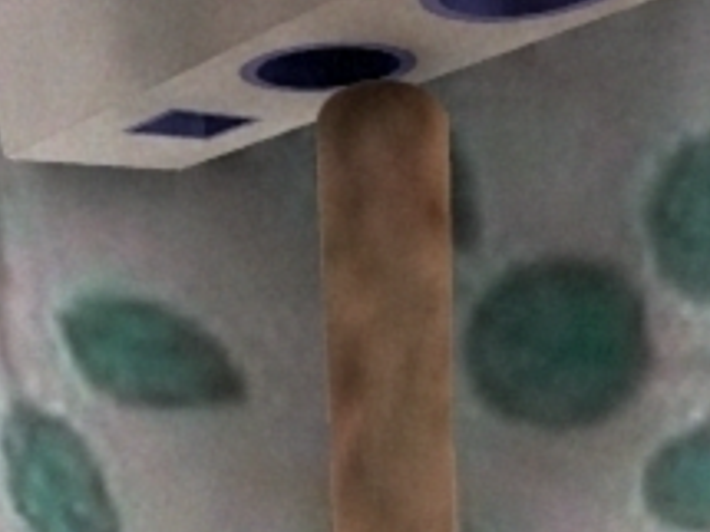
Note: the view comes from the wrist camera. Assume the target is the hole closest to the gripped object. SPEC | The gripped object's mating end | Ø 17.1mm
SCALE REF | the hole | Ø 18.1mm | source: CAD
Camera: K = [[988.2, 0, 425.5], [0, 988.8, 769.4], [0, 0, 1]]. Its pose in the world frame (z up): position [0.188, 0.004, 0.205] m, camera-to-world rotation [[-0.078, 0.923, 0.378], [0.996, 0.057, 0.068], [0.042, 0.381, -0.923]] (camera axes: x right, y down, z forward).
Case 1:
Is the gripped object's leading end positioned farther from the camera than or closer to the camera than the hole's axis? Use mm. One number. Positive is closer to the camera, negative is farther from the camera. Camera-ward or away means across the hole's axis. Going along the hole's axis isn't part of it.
-2
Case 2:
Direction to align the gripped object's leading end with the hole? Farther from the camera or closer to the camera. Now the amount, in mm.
Closer, 2 mm
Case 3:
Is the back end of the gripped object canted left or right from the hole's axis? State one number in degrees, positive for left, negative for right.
+3.3
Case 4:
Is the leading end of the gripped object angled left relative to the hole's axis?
No
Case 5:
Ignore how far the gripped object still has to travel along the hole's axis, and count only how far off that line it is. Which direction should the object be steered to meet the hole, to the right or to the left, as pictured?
It should be steered to the left.
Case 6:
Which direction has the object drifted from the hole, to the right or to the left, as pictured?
It has drifted to the right.
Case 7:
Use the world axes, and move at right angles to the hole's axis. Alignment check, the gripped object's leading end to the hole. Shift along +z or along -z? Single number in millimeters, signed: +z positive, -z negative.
+2
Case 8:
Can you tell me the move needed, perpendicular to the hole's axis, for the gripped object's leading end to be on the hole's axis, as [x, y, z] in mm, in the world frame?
[1.0, -6.3, 2.1]
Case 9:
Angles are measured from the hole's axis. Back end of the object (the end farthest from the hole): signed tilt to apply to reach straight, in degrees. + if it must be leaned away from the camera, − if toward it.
8.3°
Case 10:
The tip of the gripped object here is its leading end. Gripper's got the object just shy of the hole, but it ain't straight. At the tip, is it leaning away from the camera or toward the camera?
Away
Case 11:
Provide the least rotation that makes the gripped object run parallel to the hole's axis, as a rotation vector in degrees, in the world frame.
[-1, 8, 3]
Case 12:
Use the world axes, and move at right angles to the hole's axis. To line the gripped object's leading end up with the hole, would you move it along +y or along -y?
-y
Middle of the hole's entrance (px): [328, 69]
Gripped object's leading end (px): [381, 89]
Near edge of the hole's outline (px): [324, 47]
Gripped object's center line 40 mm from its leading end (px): [391, 420]
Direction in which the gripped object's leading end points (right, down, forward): [-0.02, -0.97, -0.25]
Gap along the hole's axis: 2 mm
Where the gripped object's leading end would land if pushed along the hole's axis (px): [379, 69]
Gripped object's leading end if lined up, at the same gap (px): [330, 89]
